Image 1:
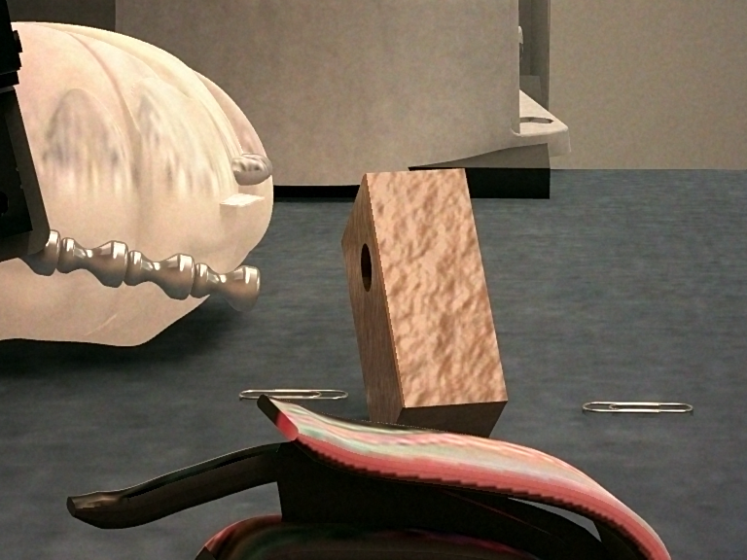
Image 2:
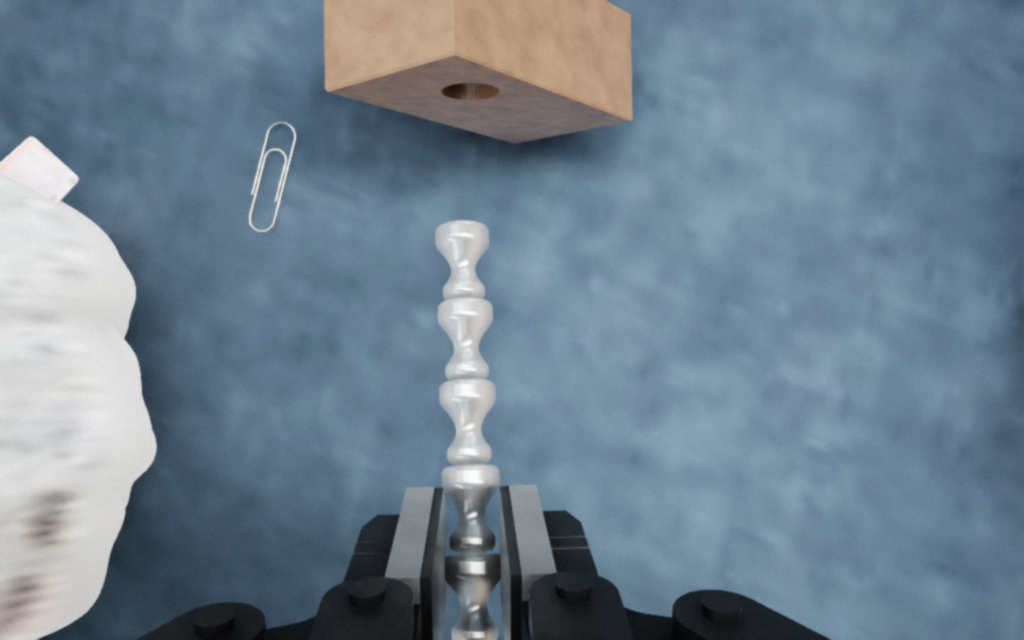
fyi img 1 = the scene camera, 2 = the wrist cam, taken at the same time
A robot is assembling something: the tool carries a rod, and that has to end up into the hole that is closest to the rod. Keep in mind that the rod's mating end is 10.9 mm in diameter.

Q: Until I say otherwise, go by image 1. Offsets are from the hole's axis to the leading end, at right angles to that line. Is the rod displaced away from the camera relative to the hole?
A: Yes

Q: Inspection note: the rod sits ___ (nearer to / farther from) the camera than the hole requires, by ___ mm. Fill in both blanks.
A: Farther from, 3 mm

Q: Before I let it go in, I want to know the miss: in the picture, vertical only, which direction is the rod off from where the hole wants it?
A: Down

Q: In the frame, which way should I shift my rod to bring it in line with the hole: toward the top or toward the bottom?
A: top

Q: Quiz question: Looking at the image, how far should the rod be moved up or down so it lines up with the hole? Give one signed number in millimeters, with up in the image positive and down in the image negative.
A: +4 mm

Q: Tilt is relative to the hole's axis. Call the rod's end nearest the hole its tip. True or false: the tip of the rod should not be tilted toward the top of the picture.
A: False

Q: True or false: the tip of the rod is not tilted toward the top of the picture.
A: True

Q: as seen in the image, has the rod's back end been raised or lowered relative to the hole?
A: it's been raised.

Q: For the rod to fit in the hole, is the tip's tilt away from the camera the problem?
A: Yes

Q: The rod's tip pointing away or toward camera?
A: away

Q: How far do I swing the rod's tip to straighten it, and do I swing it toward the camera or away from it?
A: 4°, toward the camera
